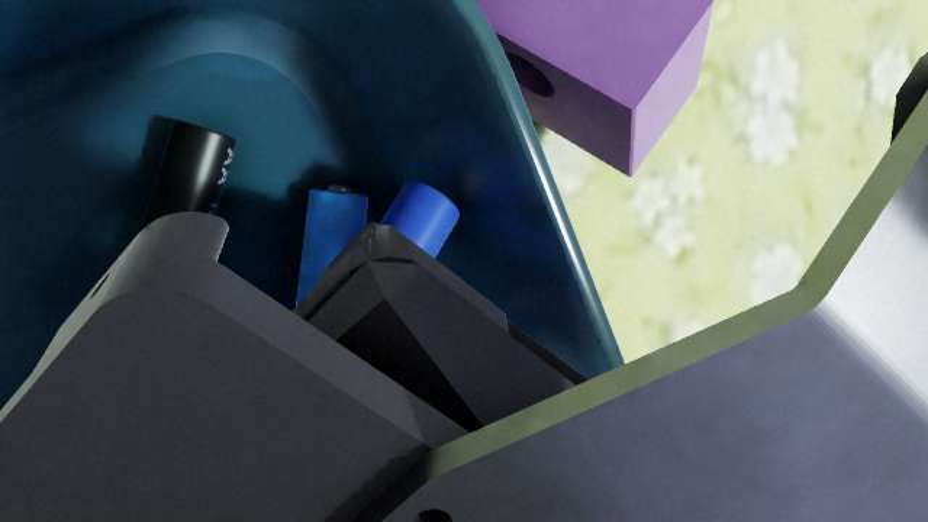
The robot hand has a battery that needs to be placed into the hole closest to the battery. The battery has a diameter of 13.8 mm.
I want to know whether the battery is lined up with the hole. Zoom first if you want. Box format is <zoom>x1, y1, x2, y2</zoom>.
<zoom>260, 0, 590, 330</zoom>
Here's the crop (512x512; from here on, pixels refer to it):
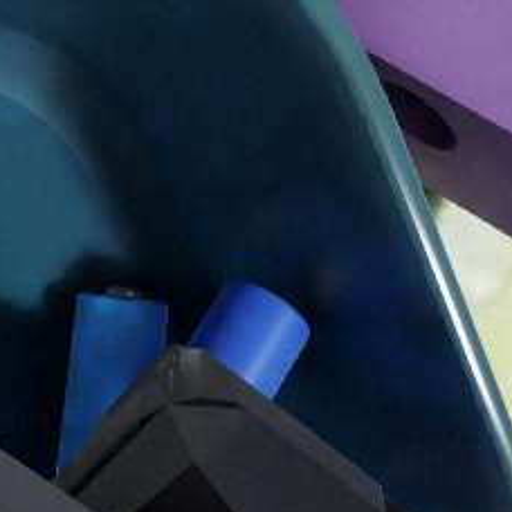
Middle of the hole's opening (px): (413, 116)
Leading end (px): (273, 300)
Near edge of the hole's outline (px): (424, 101)
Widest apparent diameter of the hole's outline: 106 px
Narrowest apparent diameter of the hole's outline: 36 px
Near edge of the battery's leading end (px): (282, 287)
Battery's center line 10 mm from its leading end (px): (237, 358)
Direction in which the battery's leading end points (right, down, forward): [0.48, -0.82, 0.30]
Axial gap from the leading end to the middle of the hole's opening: 33 mm
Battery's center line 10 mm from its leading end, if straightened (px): (231, 357)
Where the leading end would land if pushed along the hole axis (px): (409, 119)
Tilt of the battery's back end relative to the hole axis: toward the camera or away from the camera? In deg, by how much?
11.5° toward
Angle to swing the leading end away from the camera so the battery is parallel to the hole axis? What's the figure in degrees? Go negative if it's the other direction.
-11.5
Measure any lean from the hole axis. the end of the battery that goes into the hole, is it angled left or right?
left
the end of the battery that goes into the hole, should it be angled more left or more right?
right
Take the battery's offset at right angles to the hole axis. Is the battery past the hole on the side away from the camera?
Yes
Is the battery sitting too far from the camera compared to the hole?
Yes
